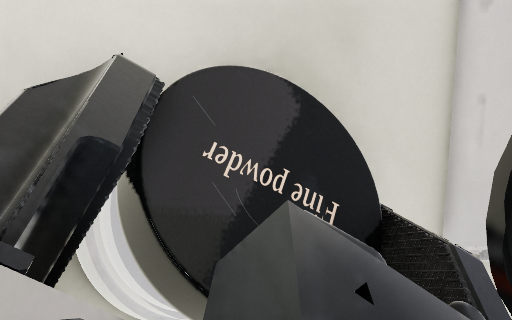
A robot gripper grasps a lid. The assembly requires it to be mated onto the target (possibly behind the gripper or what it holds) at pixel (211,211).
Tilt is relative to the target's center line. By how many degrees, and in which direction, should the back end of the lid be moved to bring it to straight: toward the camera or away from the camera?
7.1°, toward the camera

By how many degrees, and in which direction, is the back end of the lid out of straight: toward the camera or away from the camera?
7.1°, away from the camera

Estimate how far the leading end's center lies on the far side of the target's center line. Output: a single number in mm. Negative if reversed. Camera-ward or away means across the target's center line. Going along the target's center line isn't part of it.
0

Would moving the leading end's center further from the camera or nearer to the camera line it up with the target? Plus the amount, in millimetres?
0 mm

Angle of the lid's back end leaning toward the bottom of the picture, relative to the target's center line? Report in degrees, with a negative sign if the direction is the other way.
-15.6

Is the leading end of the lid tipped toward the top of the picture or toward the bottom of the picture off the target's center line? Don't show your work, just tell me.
down
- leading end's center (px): (243, 206)
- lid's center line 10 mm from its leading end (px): (269, 186)
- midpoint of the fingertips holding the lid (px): (263, 157)
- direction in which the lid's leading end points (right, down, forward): [-0.50, 0.43, 0.75]
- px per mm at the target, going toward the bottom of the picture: 4.5
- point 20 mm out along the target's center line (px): (252, 202)

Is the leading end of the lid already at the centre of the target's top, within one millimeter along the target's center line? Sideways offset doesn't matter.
no
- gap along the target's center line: 16 mm
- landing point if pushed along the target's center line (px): (210, 213)
